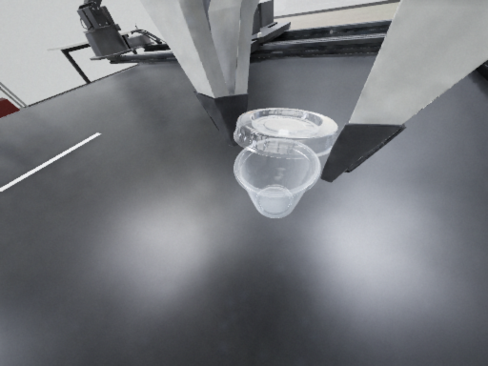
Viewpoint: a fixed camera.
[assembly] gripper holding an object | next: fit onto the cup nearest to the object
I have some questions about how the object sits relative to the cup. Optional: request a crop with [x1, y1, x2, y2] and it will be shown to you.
[200, 70, 360, 230]
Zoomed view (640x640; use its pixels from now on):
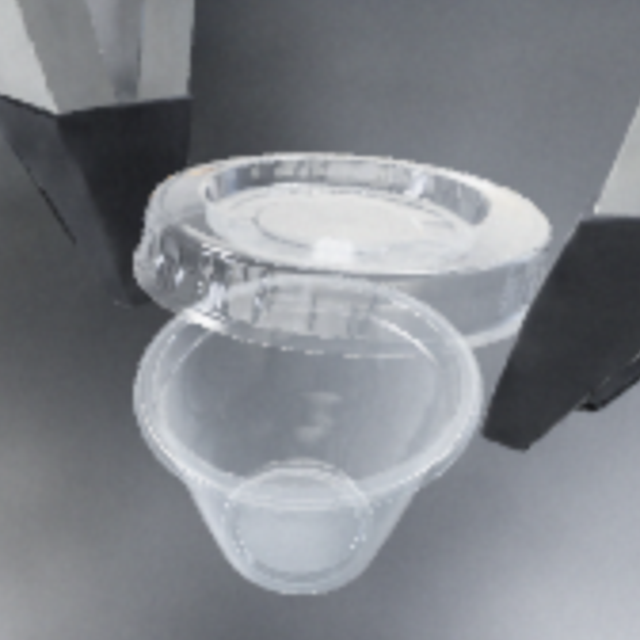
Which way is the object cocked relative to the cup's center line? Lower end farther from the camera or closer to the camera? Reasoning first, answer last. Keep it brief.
If it were straight, the object would be seen about 57° from end-on
It's seen about 70° from end-on
Its top leans 70 - 57 = 13° farther from the camera, so its lower end points closer to the camera
So: closer
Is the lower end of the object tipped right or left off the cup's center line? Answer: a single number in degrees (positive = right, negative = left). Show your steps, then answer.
Lower end at (330, 261)
10 mm back along its center line: (344, 173)
If it were straight, that would be at (335, 180)
The difference has a component of 9.7 px right
At about 9.46 px/mm, that's 9.7 / 9.46 = 1.0 mm
Its top leans asin(1.0 / 10) = 6° that way, so its lower end points left
So: -6
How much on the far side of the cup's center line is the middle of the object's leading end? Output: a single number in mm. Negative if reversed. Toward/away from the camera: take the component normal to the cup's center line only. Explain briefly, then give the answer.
Lower end at (330, 261), cup at (299, 369)
Gap along the axis ≈ 11.5 mm
Pushed straight on, it lands at (325, 337)
Its miss has a component of 32.5 px farther from the camera
Scale that way ≈ 5.05 px/mm
Offset = 32.5 / 5.05 = 6.4 mm
So: 6.4
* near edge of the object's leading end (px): (336, 357)
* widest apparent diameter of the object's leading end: 411 px
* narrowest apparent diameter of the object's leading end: 152 px
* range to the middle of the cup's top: 8.3 cm
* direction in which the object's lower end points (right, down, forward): [-0.01, 0.79, 0.62]
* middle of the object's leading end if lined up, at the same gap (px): (301, 294)
